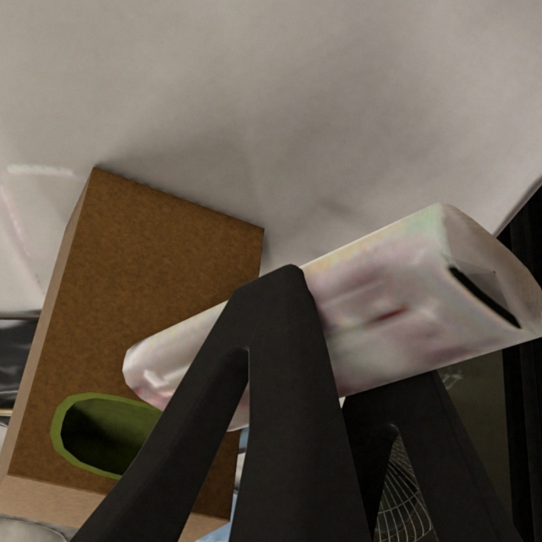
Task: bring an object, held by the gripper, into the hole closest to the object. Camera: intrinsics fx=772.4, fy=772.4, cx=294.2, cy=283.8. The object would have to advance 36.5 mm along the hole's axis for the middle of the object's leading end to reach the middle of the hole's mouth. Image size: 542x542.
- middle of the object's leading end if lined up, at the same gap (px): (187, 388)
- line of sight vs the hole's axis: 24°
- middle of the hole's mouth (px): (134, 441)
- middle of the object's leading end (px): (185, 388)

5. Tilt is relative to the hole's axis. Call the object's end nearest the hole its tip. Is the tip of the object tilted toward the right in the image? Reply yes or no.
no

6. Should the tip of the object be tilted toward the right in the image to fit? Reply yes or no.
yes
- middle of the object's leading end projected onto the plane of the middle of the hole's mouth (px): (133, 440)

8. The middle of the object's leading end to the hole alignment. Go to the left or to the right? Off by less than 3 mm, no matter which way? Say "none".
none

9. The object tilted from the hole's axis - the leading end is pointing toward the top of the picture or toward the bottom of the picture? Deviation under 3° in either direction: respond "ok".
ok

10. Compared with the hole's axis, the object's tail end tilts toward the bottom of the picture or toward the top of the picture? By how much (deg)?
down, 2°
